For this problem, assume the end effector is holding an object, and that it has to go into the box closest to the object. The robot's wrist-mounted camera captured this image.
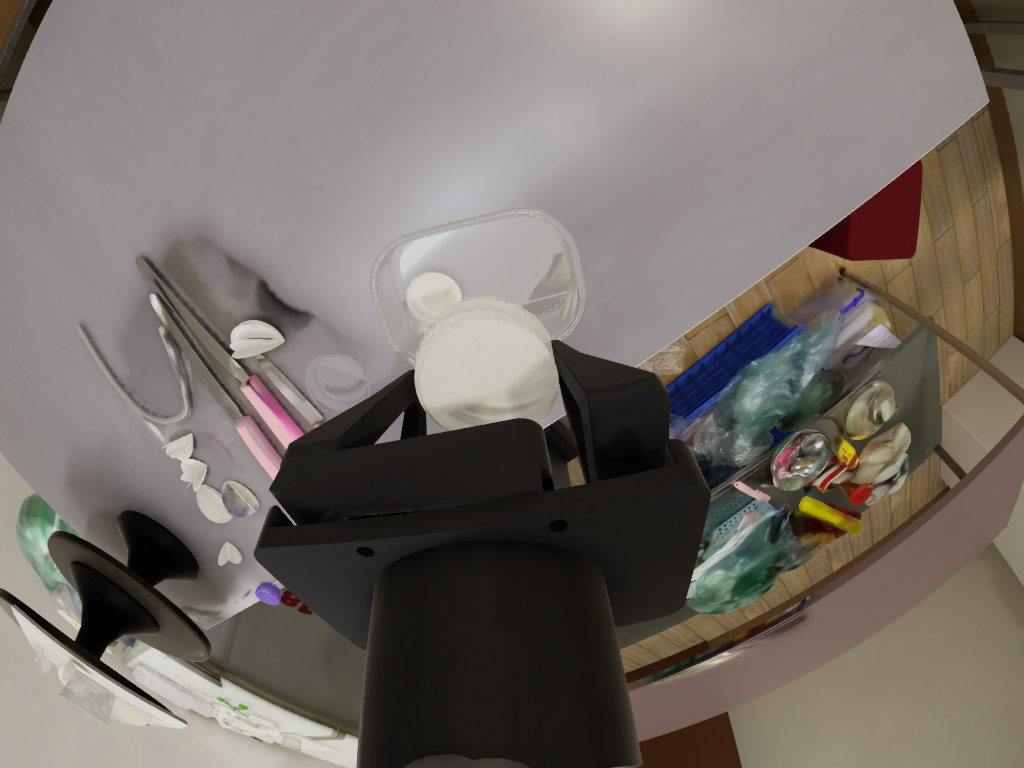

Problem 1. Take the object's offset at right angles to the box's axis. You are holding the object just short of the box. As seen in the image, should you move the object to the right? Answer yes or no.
No

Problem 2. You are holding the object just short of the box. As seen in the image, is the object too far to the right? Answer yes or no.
Yes

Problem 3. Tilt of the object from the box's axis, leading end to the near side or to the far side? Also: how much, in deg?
4 degrees to the far side

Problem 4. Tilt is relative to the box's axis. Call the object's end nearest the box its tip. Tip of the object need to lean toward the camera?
Yes

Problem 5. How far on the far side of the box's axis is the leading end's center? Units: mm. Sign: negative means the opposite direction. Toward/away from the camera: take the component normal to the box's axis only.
-11.9

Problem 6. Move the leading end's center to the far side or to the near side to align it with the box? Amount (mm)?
11.9 mm to the far side
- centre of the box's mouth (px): [476, 295]
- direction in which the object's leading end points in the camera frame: [-0.02, -0.46, 0.89]
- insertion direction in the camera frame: [-0.01, -0.51, 0.86]
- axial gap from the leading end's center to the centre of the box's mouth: 102.9 mm
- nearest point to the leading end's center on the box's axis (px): [463, 373]
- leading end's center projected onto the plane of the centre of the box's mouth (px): [493, 280]
